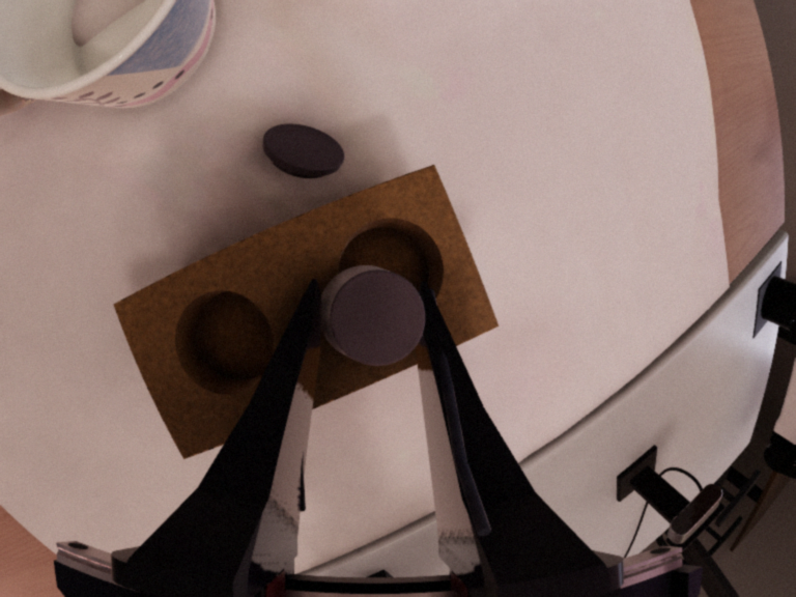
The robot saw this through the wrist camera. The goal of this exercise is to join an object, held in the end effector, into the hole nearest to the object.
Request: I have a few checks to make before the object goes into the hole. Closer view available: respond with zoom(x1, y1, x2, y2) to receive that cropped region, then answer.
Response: zoom(220, 140, 530, 450)
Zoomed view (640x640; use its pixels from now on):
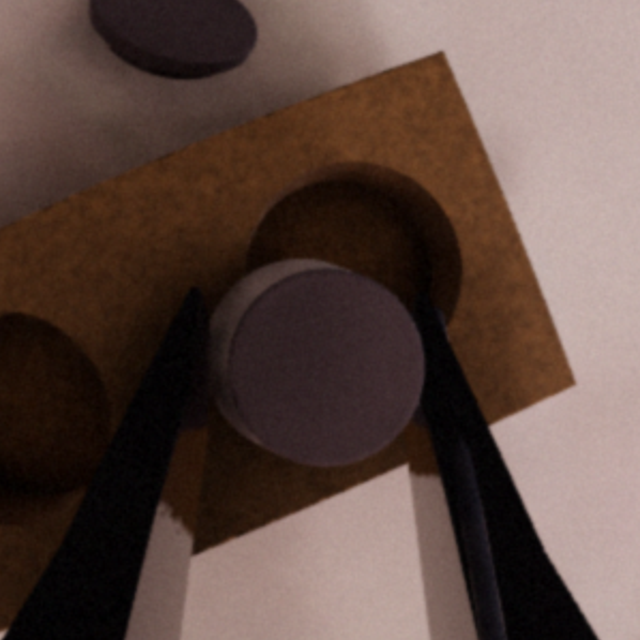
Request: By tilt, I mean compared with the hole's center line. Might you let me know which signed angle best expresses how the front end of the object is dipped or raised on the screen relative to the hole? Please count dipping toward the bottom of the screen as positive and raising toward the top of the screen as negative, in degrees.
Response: +2.1°
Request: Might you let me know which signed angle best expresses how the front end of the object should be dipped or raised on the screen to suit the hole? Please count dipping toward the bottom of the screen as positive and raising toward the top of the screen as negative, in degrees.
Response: -2.1°
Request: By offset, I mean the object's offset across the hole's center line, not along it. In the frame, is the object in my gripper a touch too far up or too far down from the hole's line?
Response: down
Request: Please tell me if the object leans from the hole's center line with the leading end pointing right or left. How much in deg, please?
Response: left, 0.3°
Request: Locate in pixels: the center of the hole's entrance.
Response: [355, 270]
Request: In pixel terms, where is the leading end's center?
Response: [301, 356]
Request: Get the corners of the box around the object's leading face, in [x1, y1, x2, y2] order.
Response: [203, 258, 397, 454]
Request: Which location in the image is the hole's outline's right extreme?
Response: [462, 271]
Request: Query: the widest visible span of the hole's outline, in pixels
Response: 219 px
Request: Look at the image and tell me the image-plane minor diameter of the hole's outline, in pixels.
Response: 215 px
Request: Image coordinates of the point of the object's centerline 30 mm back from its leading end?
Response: [323, 366]
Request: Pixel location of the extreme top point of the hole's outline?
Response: [355, 161]
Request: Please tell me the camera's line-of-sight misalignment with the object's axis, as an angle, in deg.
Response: 5.1°
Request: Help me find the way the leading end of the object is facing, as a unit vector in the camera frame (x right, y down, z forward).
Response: [-0.16, 0.00, 0.99]
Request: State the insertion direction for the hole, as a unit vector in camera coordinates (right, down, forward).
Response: [-0.16, -0.04, 0.99]
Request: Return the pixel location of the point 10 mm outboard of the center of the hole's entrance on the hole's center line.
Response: [366, 267]
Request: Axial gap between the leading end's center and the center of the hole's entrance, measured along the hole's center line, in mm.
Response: Hard to tell from nearly end-on: about 0 to 5 mm. A side view would help.
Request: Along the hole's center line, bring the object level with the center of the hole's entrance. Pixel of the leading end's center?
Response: [301, 356]
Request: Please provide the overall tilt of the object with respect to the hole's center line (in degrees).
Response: 2.1°
